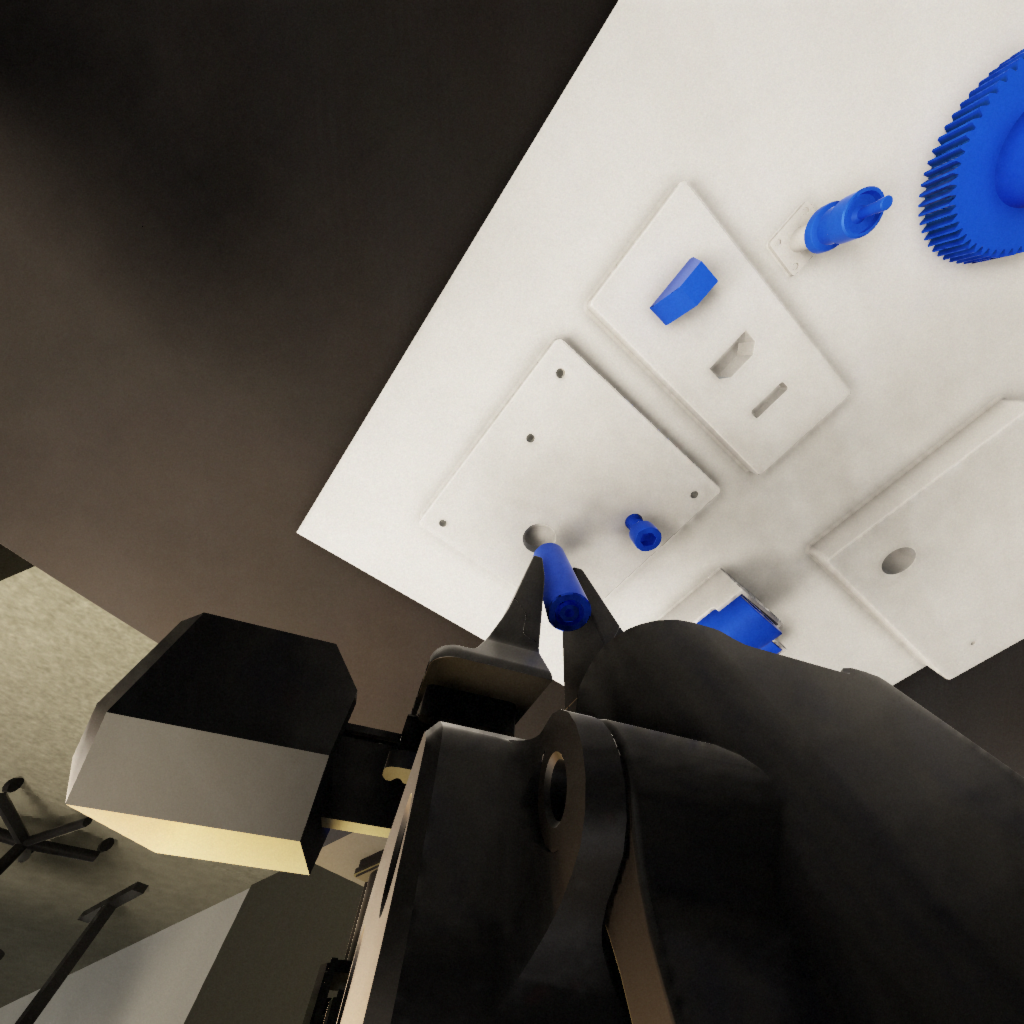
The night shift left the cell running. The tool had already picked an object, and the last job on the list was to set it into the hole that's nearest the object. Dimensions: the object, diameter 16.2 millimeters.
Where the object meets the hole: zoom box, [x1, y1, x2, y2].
[430, 480, 620, 670]
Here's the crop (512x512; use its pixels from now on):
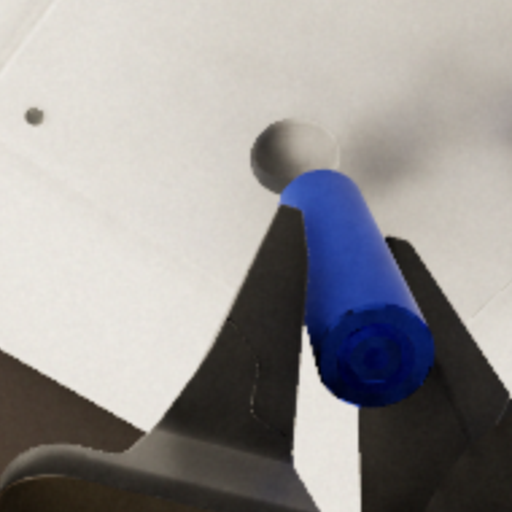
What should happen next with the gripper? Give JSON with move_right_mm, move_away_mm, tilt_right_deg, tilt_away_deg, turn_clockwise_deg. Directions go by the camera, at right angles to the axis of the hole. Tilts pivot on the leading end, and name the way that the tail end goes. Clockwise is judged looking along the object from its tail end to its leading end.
{"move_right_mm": -2.8, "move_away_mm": -5.4, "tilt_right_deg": -3, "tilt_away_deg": 7, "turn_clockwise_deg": 0}
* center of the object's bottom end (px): (320, 208)
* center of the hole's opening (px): (294, 158)
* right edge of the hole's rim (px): (338, 149)
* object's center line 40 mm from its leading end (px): (363, 324)
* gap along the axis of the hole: 11.2 mm
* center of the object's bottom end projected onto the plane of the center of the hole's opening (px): (313, 178)
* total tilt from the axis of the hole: 7 degrees
